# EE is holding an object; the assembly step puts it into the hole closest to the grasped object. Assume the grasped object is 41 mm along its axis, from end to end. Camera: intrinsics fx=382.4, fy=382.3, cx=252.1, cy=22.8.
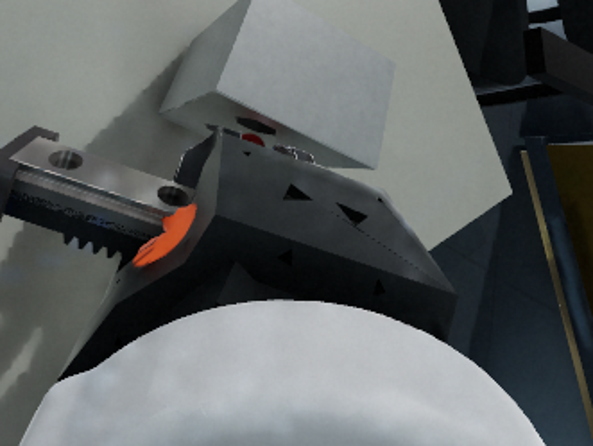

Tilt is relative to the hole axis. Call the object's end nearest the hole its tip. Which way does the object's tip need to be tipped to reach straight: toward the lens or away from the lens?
Toward the lens, by 5°.
